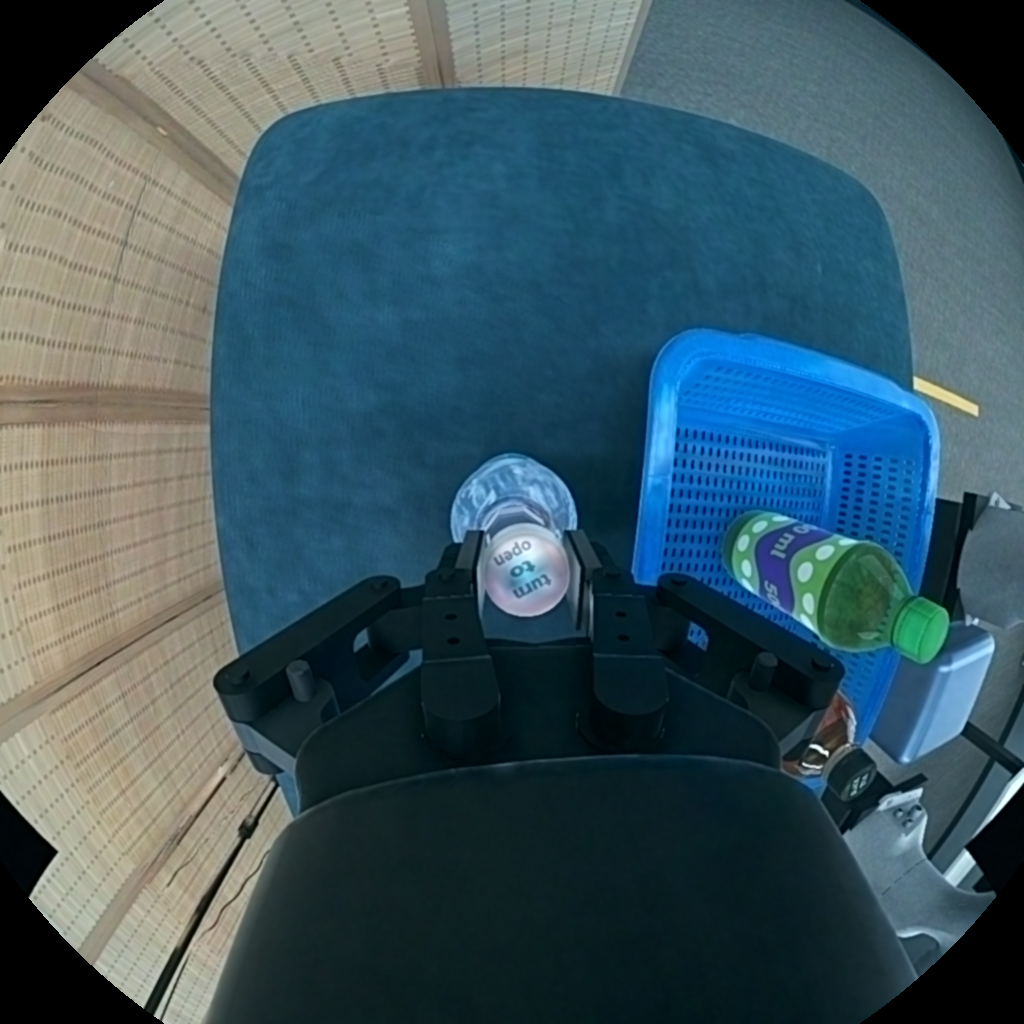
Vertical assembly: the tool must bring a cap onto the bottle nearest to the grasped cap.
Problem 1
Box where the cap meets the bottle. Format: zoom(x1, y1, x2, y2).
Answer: zoom(420, 500, 590, 670)
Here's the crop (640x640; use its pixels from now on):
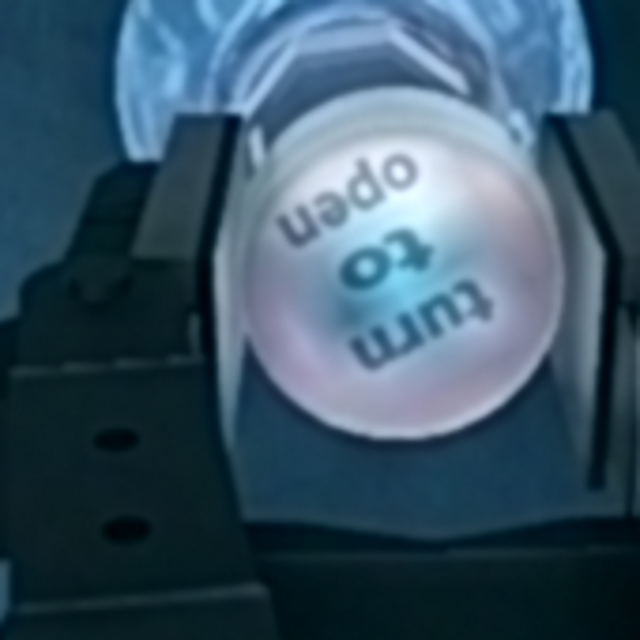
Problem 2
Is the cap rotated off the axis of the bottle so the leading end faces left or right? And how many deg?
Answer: 0°
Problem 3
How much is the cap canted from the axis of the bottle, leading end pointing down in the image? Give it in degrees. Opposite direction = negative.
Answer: 2
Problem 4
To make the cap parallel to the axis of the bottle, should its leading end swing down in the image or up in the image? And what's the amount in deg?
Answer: Up, 2°
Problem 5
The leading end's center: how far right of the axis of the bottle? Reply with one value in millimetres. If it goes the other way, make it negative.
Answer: 3.3
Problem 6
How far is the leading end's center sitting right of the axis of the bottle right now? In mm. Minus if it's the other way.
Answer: 3.3
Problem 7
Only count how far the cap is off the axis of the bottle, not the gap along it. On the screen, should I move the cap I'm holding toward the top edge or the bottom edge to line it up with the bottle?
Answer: top
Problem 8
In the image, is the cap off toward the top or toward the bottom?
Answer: Bottom
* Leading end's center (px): (394, 242)
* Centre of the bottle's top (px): (360, 163)
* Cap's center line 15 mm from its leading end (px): (400, 284)
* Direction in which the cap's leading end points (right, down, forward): [-0.01, -0.13, 0.99]
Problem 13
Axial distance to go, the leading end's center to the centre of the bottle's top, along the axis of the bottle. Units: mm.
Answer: Can't tell exactly when looking along the axis: probably 0 to 13 mm. A look from the side would help.
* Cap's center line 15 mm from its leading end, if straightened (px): (401, 289)
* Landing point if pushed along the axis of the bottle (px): (392, 228)
